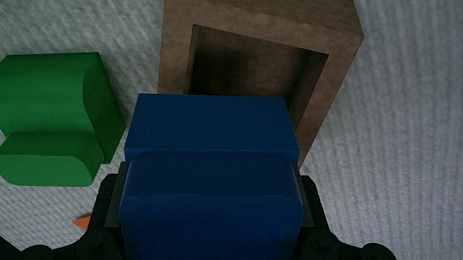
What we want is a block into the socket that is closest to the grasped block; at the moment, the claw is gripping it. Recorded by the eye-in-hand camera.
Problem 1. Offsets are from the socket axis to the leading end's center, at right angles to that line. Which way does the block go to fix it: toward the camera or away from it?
Toward the camera, 13.5 mm.

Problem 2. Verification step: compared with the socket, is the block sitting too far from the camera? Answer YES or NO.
YES

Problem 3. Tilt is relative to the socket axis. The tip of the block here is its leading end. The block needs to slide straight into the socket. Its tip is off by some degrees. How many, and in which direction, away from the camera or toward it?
7 degrees, away from the camera.

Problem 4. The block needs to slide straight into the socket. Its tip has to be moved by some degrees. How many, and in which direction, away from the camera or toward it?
7 degrees, toward the camera.

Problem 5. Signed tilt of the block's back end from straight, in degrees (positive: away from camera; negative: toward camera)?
-7°

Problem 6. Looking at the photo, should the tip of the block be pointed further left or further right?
It should be pointed further right.

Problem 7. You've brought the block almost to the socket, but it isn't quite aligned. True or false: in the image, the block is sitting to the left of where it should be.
True

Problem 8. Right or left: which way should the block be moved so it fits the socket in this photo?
right

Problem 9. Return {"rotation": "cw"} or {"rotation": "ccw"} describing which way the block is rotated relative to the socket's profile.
{"rotation": "ccw"}

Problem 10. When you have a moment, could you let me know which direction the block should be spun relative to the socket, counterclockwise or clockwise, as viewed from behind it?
Clockwise
